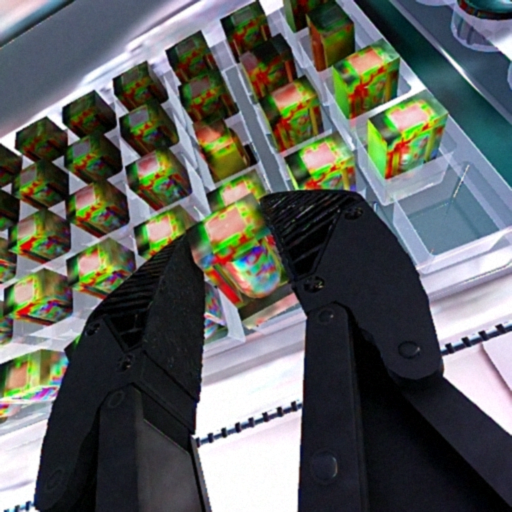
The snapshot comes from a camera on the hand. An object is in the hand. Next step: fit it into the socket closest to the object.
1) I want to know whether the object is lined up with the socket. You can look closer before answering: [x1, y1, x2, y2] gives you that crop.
[190, 190, 380, 380]
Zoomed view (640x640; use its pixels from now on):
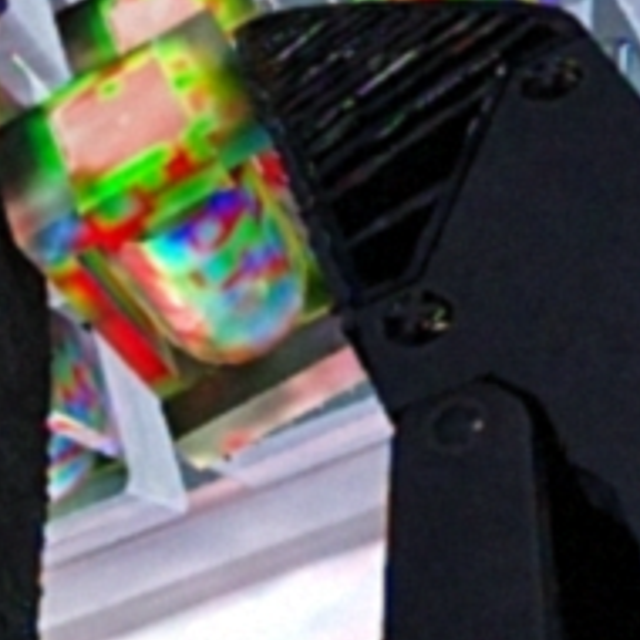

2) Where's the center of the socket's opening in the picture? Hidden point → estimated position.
(264, 306)

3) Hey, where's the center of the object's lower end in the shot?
(267, 338)

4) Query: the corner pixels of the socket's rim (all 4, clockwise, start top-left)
(119, 245), (340, 151), (430, 376), (182, 471)

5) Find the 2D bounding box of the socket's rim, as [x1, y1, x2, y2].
[119, 151, 430, 471]

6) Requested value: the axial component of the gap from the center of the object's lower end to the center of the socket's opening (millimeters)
5.6

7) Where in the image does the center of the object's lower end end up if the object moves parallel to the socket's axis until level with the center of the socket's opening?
(276, 348)

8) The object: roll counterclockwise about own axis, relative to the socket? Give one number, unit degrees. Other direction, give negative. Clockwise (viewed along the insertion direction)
9

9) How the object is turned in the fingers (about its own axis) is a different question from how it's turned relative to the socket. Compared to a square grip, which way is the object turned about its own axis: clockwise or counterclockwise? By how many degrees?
8° counterclockwise

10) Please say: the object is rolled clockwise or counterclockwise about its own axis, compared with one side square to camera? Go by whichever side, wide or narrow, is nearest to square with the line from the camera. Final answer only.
clockwise

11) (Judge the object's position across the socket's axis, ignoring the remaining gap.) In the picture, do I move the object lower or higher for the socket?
Move it higher in the picture.

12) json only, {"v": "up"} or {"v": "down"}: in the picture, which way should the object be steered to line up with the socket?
{"v": "up"}

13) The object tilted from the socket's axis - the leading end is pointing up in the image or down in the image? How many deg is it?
14° down

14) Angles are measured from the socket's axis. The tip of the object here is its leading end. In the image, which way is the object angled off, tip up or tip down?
Tip down

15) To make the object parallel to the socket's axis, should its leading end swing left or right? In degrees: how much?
4° left

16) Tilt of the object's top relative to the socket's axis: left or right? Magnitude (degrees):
4° left
